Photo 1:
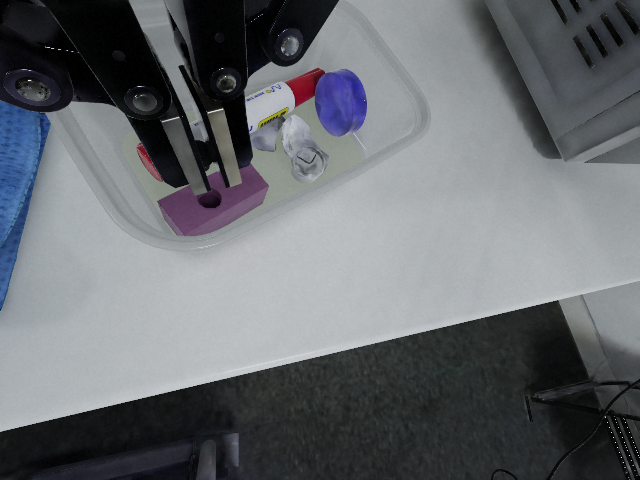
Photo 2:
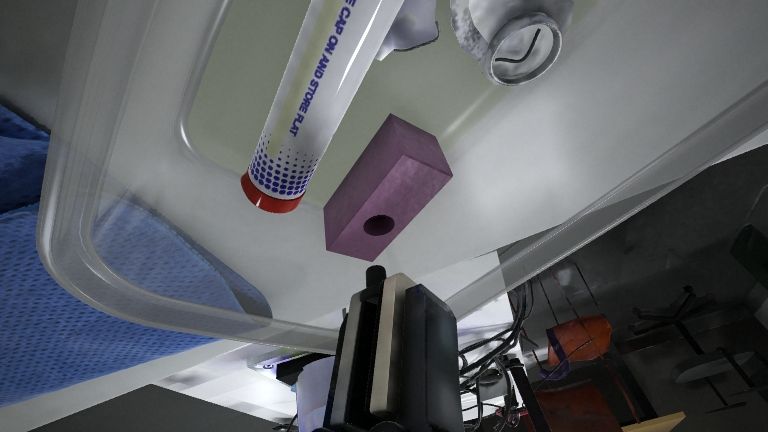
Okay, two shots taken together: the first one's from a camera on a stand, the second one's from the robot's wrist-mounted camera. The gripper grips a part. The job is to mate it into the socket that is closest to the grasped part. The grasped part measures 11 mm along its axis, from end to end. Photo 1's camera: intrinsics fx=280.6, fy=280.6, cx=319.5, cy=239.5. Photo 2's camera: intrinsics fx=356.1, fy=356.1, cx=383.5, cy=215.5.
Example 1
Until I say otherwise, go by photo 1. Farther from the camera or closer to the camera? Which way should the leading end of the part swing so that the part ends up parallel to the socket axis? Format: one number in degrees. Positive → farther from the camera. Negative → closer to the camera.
-3
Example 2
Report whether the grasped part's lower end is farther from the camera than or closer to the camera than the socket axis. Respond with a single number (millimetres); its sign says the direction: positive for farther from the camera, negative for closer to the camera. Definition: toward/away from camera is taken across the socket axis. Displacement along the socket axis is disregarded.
+4.7
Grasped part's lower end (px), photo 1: (202, 166)
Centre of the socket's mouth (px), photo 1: (209, 198)
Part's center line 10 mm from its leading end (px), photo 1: (199, 153)
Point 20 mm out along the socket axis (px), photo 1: (209, 176)
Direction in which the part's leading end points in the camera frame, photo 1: [-0.26, 0.27, 0.93]
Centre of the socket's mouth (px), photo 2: (378, 225)
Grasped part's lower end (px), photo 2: (375, 269)
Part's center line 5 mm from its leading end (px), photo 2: (376, 283)
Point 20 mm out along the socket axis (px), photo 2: (388, 273)
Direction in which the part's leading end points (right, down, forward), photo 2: [-0.10, -0.78, 0.61]
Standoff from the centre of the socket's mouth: 19.9 mm
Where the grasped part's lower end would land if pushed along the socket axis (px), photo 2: (366, 220)
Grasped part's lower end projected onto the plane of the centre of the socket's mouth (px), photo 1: (203, 189)
